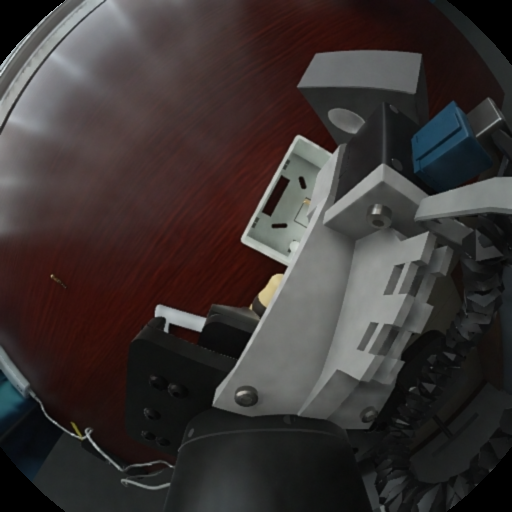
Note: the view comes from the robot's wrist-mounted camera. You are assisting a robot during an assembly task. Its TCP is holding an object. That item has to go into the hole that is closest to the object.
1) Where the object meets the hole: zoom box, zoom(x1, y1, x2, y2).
zoom(160, 110, 420, 370)
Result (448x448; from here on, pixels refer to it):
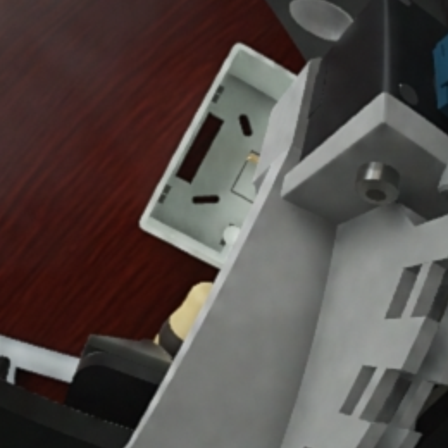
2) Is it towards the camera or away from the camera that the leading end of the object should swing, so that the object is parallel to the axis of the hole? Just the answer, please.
away
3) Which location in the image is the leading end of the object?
[218, 289]
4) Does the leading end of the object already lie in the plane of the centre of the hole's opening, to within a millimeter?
no
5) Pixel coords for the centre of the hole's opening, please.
[322, 20]
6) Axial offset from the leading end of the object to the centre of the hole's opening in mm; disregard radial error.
111.5 mm
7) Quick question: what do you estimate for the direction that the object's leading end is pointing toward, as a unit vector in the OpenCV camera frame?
[0.38, -0.84, -0.39]
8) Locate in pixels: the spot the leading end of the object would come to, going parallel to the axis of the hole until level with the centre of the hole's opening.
[335, 25]
